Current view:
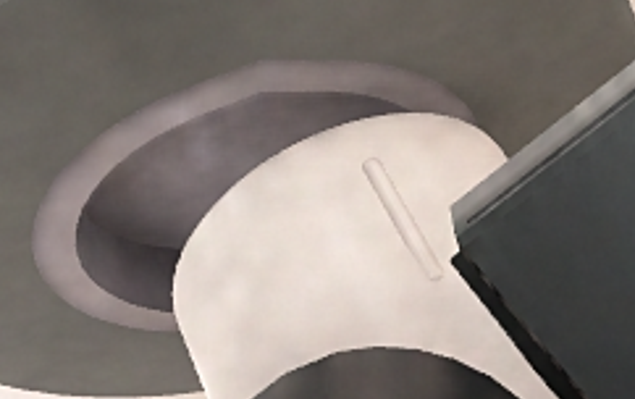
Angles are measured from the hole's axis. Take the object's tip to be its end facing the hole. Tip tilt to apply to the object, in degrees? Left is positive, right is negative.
-8°
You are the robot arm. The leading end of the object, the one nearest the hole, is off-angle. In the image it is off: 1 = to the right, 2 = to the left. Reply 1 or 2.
2
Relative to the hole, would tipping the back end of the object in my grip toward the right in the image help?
No
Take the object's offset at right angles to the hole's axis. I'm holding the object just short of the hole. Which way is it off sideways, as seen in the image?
Right.
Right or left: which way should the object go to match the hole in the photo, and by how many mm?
Left, 7.5 mm
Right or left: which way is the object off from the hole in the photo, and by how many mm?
Right, 7.5 mm
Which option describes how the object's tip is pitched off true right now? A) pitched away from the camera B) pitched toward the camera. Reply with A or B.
A
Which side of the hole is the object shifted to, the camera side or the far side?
The far side, 1.8 mm.
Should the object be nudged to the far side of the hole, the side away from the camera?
No
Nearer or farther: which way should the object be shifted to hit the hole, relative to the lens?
Nearer
